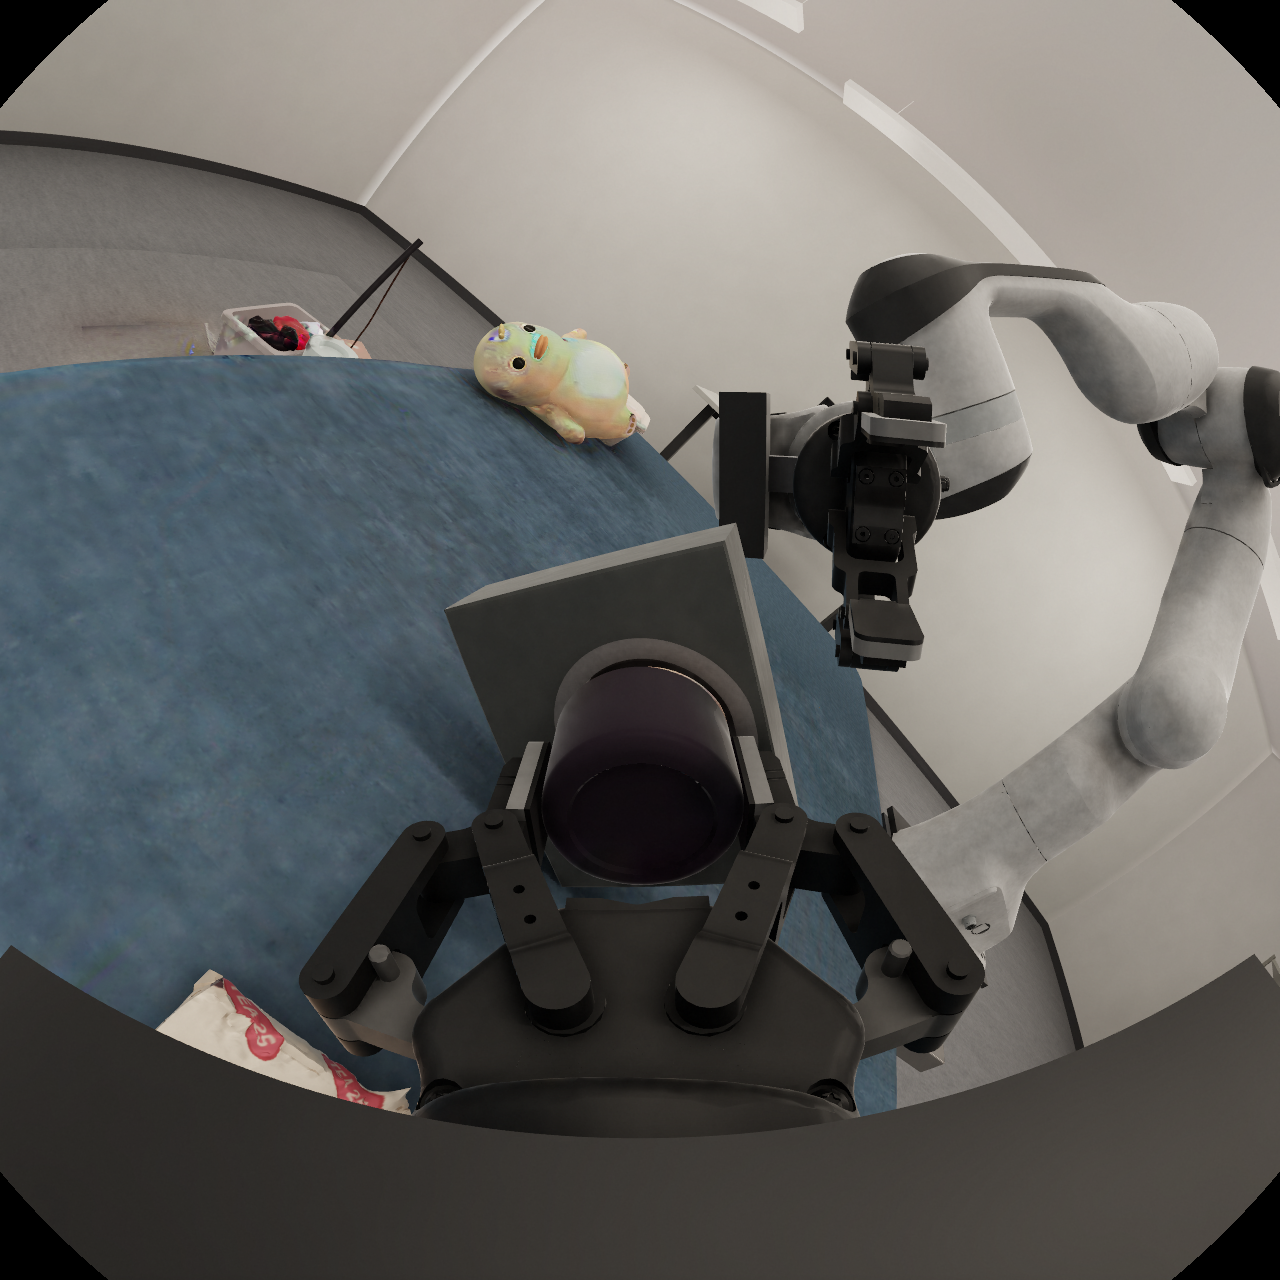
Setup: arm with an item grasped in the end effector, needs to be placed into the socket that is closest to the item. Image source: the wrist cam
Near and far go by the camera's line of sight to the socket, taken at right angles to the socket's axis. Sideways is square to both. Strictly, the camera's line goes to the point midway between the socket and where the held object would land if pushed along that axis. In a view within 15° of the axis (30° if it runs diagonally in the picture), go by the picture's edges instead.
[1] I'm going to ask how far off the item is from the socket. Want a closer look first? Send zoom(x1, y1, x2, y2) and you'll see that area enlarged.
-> zoom(480, 600, 840, 960)
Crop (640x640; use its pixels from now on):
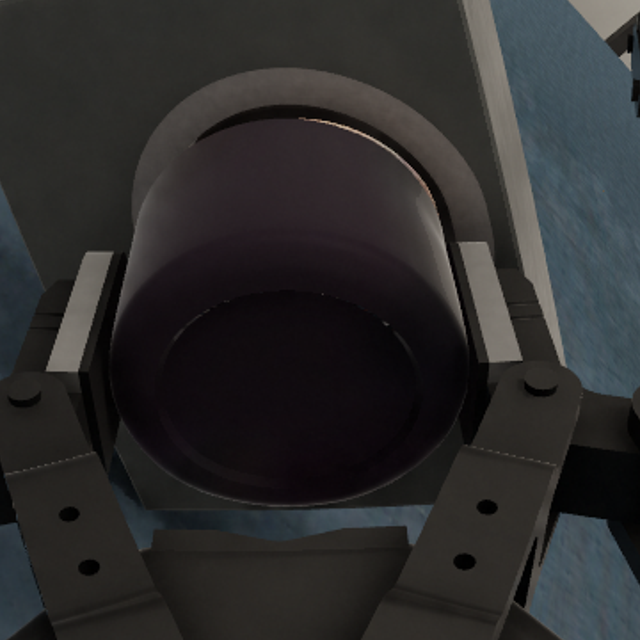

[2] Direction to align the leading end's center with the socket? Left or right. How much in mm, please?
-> right, 2.0 mm

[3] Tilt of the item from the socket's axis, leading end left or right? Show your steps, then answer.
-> Leading end at [291, 252]
30 mm back along its center line: [290, 349]
If it were straight, that would be at [244, 344]
The difference has a component of 43.0 px right
At about 6.06 px/mm, that's 43.0 / 6.06 = 7.1 mm
Its tail end leans asin(7.1 / 30) = 14° that way, so its leading end points left
Final answer: left

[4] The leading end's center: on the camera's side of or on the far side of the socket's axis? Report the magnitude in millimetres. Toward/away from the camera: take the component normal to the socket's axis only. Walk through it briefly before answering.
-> Leading end at [291, 252], socket at [306, 243]
Gap along the axis ≈ 10.7 mm
Pushed straight in, it lands at [305, 224]
Its miss has a component of 15.8 px towards the camera
Scale that way ≈ 4.17 px/mm
Offset = 15.8 / 4.17 = 3.8 mm
Final answer: camera's side, 3.8 mm

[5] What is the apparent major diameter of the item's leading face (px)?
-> 299 px

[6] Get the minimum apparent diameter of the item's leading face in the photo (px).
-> 252 px

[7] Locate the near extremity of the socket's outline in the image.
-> [366, 120]
